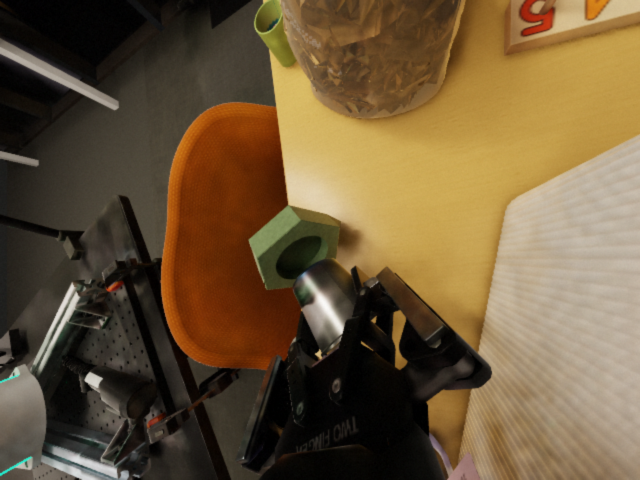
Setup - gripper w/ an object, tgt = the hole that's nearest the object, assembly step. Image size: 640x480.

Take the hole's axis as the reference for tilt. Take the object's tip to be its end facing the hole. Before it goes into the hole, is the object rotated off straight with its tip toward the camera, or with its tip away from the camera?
It's rotated with its tip toward the camera.

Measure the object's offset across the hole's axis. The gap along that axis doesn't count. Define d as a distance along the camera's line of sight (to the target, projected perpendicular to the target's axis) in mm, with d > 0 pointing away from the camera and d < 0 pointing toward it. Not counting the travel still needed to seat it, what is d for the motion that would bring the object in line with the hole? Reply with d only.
-18.7

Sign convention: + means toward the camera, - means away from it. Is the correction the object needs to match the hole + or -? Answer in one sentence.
The correction is +.
